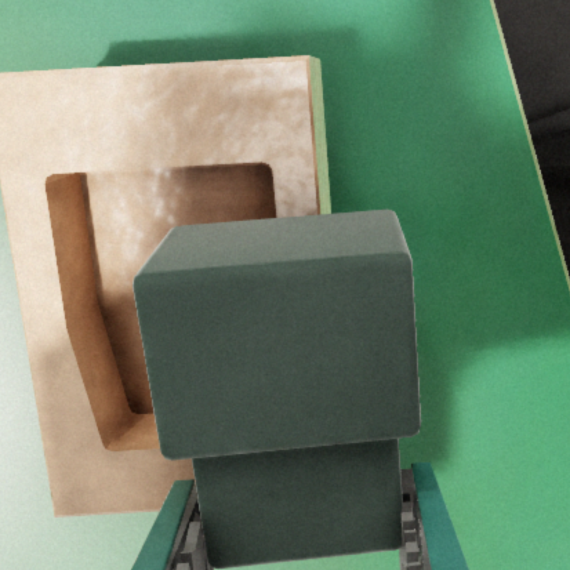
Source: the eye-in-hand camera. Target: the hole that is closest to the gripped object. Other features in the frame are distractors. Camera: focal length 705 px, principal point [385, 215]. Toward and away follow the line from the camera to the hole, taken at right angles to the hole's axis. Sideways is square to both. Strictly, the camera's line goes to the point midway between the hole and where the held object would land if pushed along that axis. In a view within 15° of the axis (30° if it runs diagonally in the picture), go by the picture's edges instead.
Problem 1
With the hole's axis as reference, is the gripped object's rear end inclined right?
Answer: Yes

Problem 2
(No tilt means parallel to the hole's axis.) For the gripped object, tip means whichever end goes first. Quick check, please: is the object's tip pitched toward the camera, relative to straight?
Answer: Yes

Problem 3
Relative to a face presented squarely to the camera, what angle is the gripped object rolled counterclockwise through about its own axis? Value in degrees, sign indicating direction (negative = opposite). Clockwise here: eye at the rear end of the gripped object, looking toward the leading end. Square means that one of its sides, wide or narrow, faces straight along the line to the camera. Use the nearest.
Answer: 11

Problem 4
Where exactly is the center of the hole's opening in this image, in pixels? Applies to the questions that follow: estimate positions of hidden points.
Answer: [174, 312]

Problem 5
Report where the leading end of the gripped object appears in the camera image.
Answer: [298, 354]

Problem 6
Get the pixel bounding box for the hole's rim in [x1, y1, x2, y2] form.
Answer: [44, 162, 284, 449]

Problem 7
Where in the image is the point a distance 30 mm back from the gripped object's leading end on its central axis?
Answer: [290, 432]

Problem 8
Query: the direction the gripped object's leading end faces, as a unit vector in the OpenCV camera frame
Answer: [-0.07, -0.26, 0.96]

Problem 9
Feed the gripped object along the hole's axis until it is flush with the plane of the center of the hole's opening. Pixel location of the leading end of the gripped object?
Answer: [300, 345]
